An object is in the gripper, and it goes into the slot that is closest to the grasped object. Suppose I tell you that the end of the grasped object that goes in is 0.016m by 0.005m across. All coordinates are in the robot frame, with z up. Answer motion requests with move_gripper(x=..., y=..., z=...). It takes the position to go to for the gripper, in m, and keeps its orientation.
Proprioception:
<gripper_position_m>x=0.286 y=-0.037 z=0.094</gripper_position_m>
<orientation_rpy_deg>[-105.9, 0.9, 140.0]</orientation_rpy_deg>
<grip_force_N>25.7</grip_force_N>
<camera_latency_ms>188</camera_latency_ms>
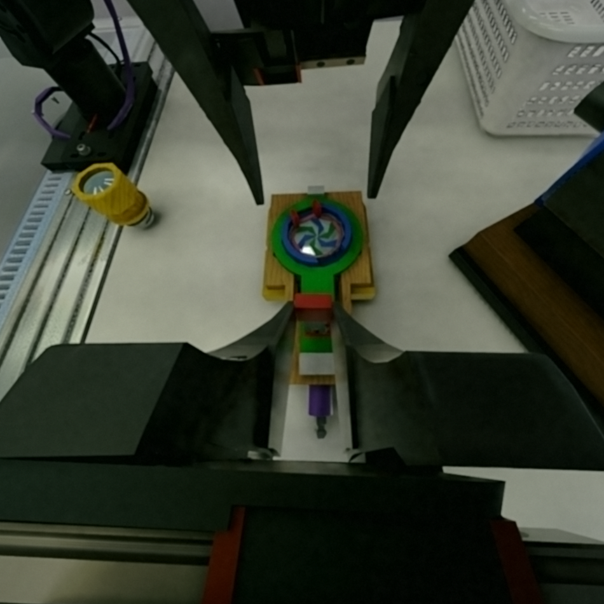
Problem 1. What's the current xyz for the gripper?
x=0.286 y=-0.037 z=0.094
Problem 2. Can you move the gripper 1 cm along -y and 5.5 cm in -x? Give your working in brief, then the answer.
Now at x=0.286 y=-0.037 z=0.094
Move by x=-0.055 y=-0.010 z=0.000
x: 0.286 - 0.055 = 0.231
y: -0.037 - 0.010 = -0.047
z: 0.094 + 0.000 = 0.094
Final answer: move_gripper(x=0.231, y=-0.047, z=0.094)
